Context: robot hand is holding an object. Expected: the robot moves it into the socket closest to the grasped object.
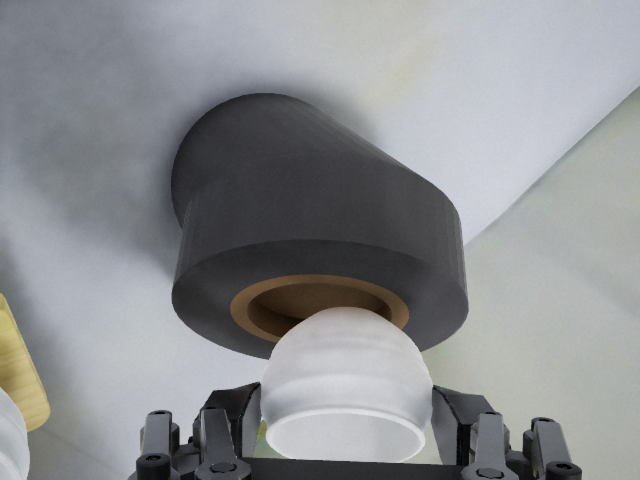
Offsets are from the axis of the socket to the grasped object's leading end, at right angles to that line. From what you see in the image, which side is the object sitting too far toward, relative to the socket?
The right
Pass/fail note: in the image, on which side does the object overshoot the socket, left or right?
Right
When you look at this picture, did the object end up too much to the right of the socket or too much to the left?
right
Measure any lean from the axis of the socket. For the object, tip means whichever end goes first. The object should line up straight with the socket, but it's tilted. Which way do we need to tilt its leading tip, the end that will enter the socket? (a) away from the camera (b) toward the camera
b
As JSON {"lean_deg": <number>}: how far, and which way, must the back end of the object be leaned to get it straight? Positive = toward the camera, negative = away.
{"lean_deg": -7.1}
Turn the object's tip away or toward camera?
toward
